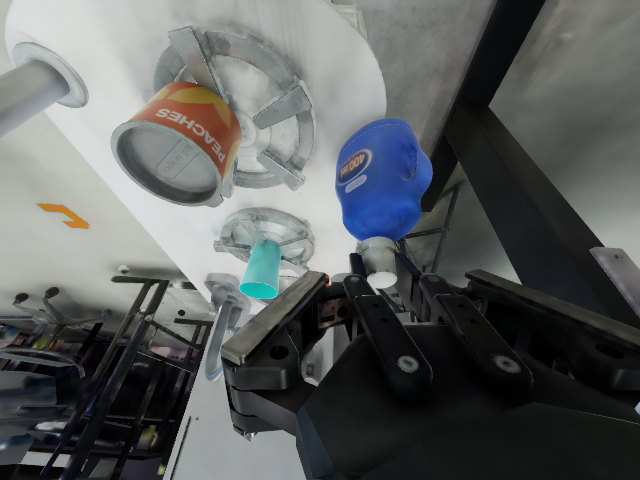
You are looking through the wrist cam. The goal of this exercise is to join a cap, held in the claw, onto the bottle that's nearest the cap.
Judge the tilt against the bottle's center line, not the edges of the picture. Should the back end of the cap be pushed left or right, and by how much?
Left, 3°
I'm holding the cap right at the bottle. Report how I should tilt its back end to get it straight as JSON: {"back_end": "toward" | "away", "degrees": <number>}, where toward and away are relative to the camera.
{"back_end": "away", "degrees": 4}
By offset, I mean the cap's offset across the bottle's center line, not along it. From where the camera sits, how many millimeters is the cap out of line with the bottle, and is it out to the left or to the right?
7.3 mm, to the left
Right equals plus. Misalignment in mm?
-7.3 mm
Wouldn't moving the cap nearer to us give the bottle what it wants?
Yes
